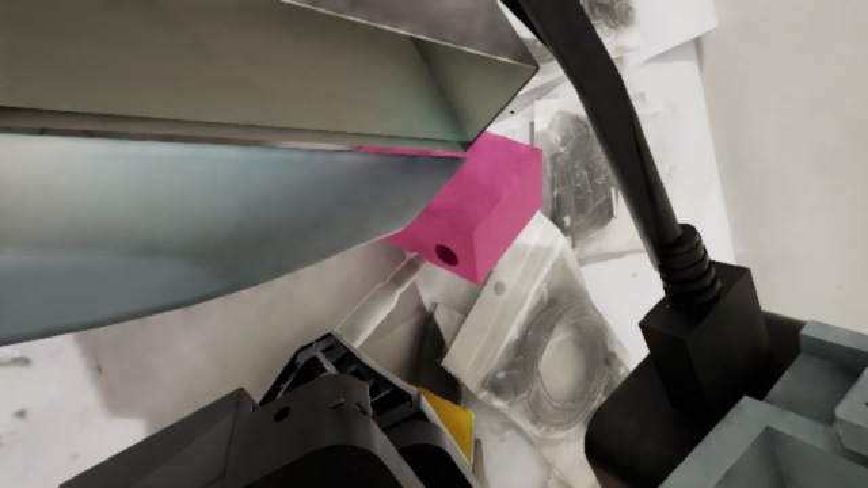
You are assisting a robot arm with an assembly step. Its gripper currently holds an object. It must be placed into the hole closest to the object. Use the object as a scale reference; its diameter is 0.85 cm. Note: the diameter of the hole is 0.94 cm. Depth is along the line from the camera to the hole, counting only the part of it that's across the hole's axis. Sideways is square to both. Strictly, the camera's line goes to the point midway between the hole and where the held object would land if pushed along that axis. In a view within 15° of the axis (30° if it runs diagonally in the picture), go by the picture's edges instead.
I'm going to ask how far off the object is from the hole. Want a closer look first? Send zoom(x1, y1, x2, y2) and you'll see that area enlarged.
zoom(330, 210, 480, 360)
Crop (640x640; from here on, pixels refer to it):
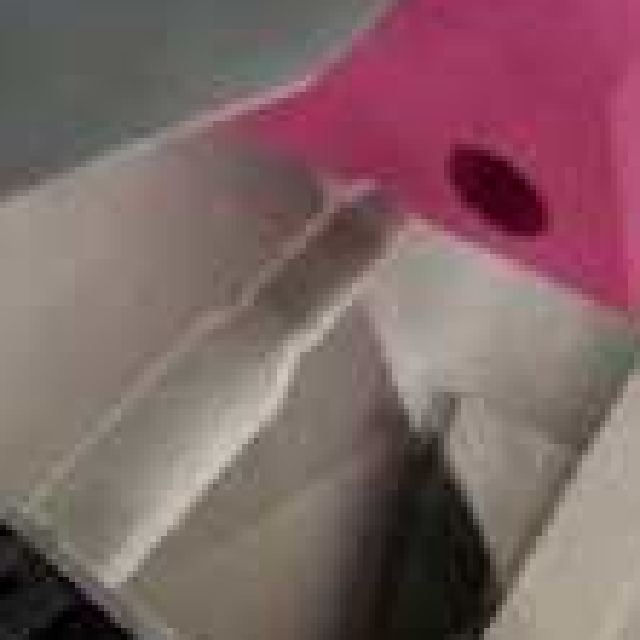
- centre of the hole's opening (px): (496, 192)
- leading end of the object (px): (384, 205)
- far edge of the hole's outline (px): (476, 214)
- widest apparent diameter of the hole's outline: 124 px
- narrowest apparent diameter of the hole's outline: 60 px
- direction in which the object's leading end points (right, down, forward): [0.58, -0.64, 0.50]
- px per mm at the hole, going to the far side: 6.4
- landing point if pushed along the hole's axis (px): (403, 183)
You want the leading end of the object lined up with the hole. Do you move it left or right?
right
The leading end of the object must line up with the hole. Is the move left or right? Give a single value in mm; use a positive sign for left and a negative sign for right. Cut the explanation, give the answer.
-6
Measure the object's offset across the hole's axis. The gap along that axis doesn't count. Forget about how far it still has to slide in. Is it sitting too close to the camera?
No
